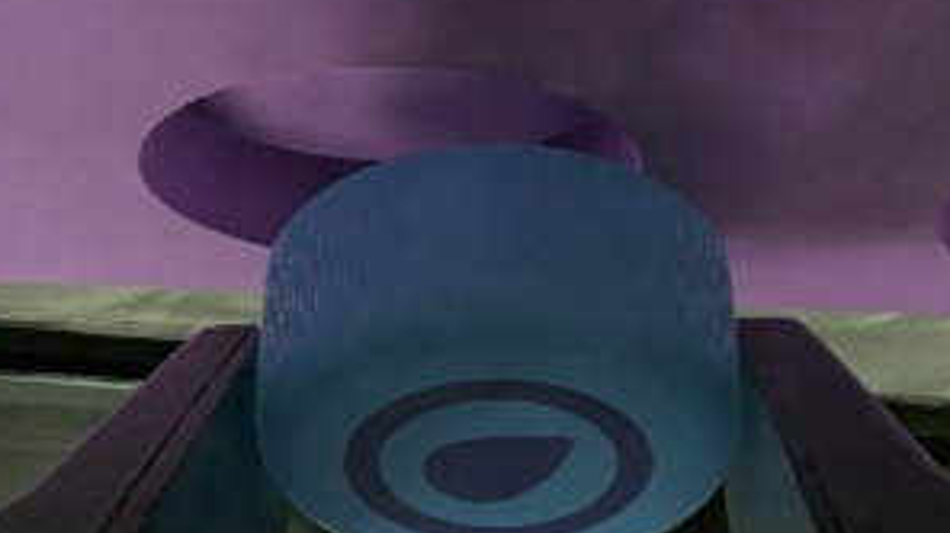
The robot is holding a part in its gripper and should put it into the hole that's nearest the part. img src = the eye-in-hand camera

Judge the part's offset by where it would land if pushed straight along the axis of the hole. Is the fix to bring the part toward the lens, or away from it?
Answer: Toward the lens, 4.9 mm.
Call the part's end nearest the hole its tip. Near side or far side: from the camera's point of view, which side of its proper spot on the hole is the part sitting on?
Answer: Far side
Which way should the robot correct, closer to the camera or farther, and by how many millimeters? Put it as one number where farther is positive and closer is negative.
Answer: -4.9 mm
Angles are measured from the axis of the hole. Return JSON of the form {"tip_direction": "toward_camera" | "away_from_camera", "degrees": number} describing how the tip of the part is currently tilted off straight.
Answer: {"tip_direction": "away_from_camera", "degrees": 17}
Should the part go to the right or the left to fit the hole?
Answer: It should go to the left.
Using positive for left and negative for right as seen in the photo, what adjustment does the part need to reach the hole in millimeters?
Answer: +7.5 mm
